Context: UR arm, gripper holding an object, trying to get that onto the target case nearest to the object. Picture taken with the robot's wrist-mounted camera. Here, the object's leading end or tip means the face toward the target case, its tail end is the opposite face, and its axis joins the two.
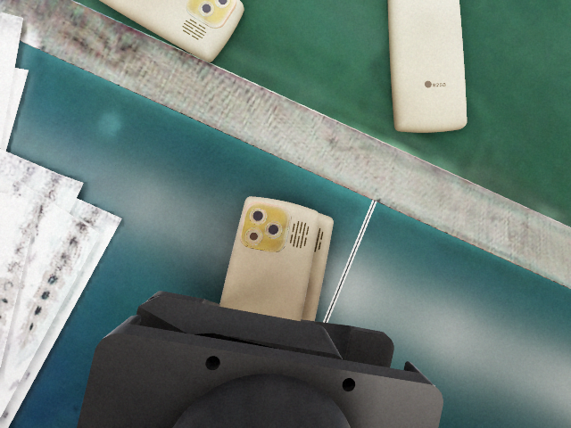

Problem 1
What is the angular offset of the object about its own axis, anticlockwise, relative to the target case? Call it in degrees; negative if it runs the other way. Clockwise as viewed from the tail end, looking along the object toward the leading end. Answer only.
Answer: -0.4
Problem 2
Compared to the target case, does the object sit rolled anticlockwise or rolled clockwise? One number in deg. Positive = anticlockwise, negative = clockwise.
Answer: -0.4
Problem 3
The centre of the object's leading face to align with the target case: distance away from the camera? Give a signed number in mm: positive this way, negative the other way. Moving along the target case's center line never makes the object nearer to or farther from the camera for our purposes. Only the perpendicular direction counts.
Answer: 2
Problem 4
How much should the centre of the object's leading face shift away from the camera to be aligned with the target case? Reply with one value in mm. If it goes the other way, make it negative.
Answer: 2
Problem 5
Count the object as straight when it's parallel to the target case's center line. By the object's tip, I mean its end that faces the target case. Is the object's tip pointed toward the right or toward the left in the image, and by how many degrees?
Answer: Toward the left, 4.2°
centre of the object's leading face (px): (263, 299)
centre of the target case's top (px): (279, 302)
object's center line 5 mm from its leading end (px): (263, 302)
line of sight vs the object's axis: 17.2°
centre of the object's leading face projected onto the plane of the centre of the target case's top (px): (263, 298)
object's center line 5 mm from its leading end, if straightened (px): (262, 302)
